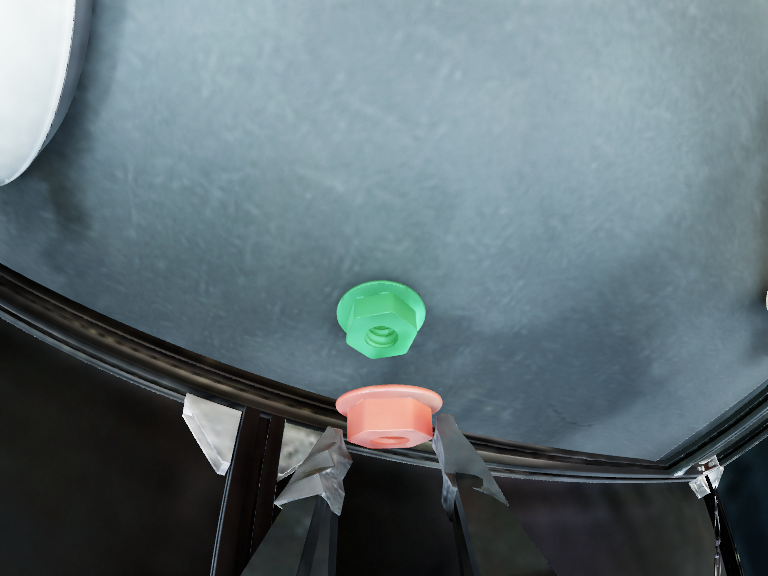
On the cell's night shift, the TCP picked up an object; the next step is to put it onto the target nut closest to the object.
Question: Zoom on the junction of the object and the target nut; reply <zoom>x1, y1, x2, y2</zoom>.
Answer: <zoom>290, 270, 480, 460</zoom>
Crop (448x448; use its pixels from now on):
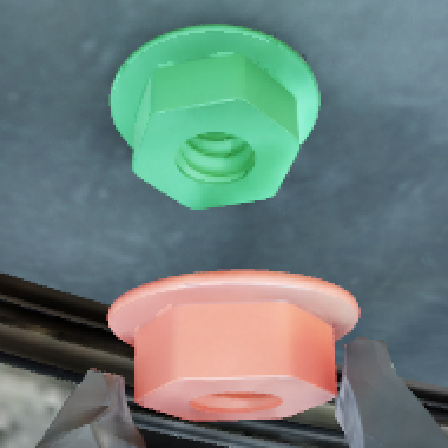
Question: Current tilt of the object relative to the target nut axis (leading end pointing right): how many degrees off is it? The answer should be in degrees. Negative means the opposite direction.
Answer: 0
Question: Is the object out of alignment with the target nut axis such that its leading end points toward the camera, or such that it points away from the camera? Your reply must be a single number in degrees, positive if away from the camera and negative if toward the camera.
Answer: -12
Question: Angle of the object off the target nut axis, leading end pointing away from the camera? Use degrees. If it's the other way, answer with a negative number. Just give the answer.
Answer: -12
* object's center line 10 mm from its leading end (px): (235, 383)
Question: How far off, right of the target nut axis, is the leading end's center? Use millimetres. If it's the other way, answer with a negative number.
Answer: +2.4
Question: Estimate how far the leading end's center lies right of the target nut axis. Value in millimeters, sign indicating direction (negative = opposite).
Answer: +2.4
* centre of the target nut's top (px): (214, 160)
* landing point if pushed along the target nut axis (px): (230, 169)
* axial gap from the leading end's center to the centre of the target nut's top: 26.5 mm
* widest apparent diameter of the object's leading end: 251 px
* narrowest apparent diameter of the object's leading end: 82 px
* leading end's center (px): (233, 313)
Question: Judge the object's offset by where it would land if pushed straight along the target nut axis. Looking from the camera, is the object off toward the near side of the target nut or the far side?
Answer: Far side
